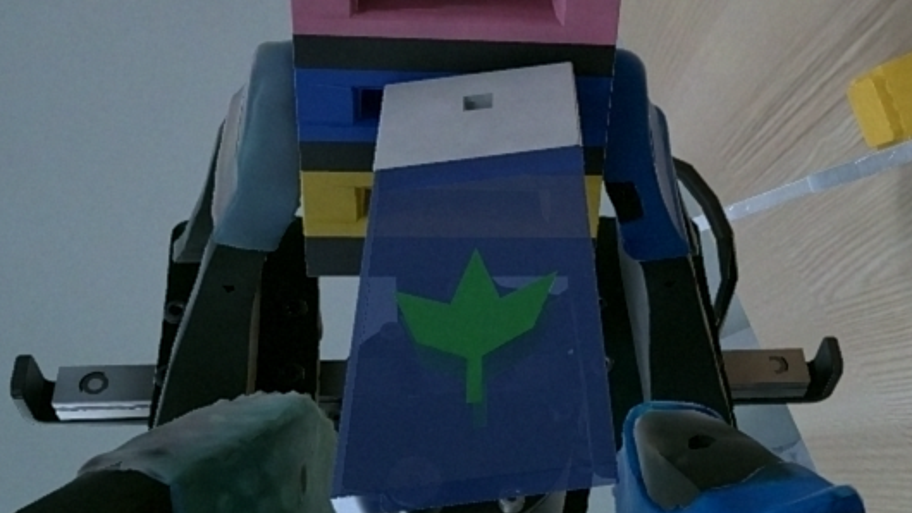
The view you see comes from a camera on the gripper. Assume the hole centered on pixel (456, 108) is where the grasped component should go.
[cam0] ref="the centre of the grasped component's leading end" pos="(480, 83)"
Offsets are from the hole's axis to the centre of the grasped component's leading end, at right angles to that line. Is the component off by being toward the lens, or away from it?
Toward the lens, 4 mm.

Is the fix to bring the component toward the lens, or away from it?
Away from the lens, 4 mm.

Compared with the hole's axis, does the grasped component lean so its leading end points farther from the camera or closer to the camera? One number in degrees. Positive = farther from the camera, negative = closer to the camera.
-2.8

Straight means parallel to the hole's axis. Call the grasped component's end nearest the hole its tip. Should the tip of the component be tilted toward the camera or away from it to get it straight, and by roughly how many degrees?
Away from the camera, 2.8°

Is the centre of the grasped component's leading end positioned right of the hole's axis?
Yes

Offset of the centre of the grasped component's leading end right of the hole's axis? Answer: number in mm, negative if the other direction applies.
4

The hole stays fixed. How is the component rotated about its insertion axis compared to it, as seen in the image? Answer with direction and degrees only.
counterclockwise 11.5 degrees

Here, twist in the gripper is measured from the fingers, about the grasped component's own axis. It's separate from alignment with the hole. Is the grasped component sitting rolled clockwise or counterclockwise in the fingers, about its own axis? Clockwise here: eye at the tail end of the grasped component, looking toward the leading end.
Counterclockwise

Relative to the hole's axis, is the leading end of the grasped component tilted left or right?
Right

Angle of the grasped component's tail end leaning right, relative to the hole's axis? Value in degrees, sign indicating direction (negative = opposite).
-3.1
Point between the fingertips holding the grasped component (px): (487, 404)
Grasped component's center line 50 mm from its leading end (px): (477, 310)
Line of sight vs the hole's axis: 26.6 degrees
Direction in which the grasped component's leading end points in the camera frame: [-0.09, -0.62, 0.78]
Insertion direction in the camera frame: [-0.14, -0.58, 0.80]
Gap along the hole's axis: 1 mm
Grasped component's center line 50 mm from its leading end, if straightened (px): (502, 290)
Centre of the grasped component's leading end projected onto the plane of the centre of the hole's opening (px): (479, 78)
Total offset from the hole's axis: 6 mm
